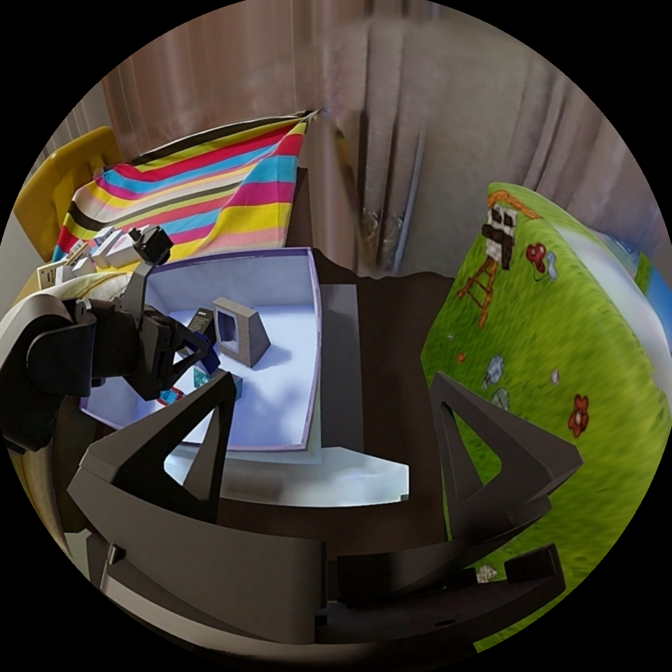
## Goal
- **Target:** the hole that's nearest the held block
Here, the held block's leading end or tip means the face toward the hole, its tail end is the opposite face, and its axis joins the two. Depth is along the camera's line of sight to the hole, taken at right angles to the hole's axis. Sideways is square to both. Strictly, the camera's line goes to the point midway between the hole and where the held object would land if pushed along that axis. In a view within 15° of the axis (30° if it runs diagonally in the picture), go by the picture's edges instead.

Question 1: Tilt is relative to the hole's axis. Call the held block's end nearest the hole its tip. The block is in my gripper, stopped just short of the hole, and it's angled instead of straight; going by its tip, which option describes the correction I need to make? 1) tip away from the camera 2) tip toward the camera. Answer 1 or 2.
1
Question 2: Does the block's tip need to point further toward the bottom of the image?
Yes
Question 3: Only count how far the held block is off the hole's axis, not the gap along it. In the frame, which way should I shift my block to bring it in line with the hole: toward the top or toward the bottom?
top
